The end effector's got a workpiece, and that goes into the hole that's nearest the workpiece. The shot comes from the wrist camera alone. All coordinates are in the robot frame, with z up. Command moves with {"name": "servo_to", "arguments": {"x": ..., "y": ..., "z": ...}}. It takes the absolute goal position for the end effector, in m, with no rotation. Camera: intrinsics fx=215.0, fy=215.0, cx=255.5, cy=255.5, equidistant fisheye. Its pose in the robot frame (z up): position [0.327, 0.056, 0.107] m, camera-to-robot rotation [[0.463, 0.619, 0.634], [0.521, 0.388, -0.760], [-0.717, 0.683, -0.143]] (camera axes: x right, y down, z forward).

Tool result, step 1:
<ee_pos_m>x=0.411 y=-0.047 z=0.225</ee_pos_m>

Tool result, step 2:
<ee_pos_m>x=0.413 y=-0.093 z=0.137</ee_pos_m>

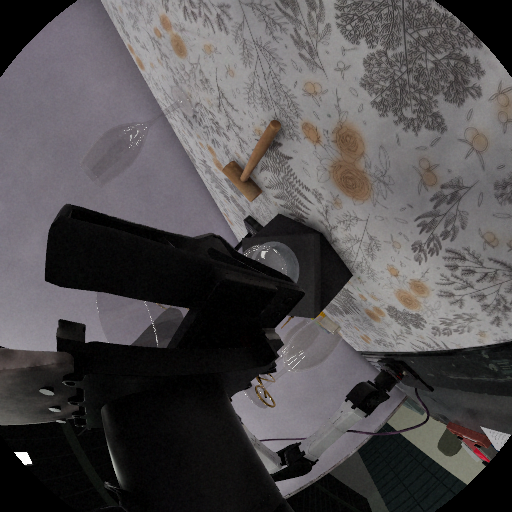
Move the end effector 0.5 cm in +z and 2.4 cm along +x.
{"name": "servo_to", "arguments": {"x": 0.437, "y": -0.093, "z": 0.142}}
